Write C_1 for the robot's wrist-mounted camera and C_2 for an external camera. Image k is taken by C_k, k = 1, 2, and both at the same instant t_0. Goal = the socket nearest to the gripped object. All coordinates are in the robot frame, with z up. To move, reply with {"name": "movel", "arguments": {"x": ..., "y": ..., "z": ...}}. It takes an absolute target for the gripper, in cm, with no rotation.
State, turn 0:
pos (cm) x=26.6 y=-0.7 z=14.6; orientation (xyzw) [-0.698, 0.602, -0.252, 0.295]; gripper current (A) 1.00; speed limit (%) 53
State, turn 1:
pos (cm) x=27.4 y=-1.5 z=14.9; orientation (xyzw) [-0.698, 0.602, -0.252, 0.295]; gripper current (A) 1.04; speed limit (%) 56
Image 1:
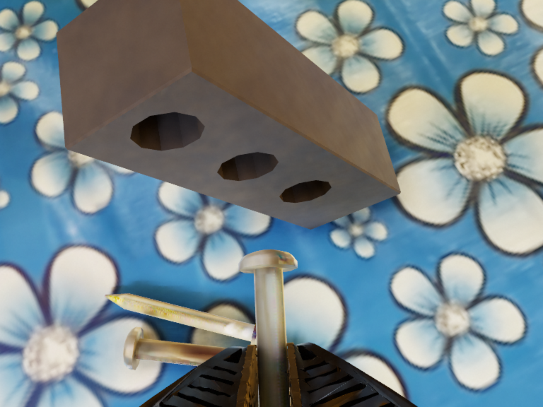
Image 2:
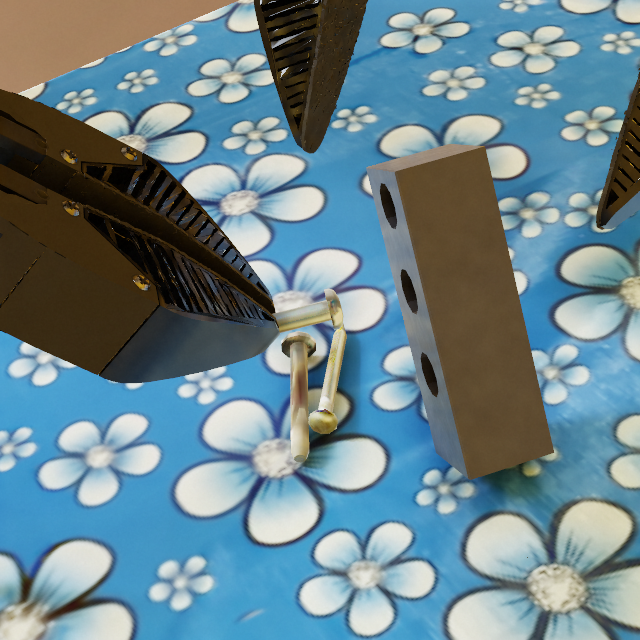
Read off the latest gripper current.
1.04 A
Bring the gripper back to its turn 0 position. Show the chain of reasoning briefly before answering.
Now at x=27.4 y=-1.5 z=14.9
Move by x=-0.8 y=0.8 z=-0.3
x: 27.4 - 0.8 = 26.6
y: -1.5 + 0.8 = -0.7
z: 14.9 - 0.3 = 14.6
So: {"name": "movel", "arguments": {"x": 26.6, "y": -0.7, "z": 14.6}}
